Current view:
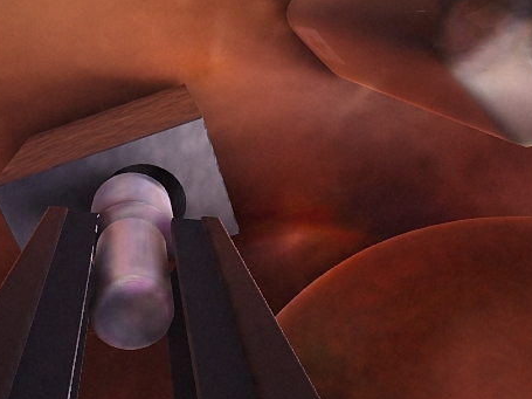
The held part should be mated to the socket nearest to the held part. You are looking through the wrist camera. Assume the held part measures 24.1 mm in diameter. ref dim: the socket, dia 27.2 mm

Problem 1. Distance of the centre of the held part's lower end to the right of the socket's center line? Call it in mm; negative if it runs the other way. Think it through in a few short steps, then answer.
Leading end at (131, 207), socket at (142, 204)
Gap along the axis ≈ 0.4 mm
Pushed straight in, it lands at (131, 206)
Its miss has a component of 10.8 px to the left
Scale that way ≈ 3.23 px/mm
Offset = 10.8 / 3.23 = 3.3 mm
Final answer: -3.3

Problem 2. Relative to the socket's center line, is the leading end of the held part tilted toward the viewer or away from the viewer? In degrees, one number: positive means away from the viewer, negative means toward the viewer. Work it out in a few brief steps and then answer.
If it were straight, the held part would be seen about 29° from end-on
It's seen about 28° from end-on
Its back end leans 29 - 28 = 1° toward the viewer, so its leading end points away from the viewer
Final answer: 1

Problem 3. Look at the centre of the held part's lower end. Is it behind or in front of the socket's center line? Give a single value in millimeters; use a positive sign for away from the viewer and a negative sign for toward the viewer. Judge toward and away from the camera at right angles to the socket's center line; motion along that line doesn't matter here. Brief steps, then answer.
Leading end at (131, 207), socket at (142, 204)
Gap along the axis ≈ 0.4 mm
Pushed straight in, it lands at (131, 206)
Its miss has a component of 2.1 px away from the viewer
Scale that way ≈ 2.9 px/mm
Offset = 2.1 / 2.9 = 0.7 mm
Final answer: 0.7

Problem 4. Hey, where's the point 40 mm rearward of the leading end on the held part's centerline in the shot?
(131, 296)

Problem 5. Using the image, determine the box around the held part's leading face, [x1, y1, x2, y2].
[92, 171, 170, 241]

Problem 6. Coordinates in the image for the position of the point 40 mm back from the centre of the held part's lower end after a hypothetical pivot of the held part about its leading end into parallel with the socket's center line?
(127, 298)

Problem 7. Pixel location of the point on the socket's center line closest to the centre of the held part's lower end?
(142, 205)
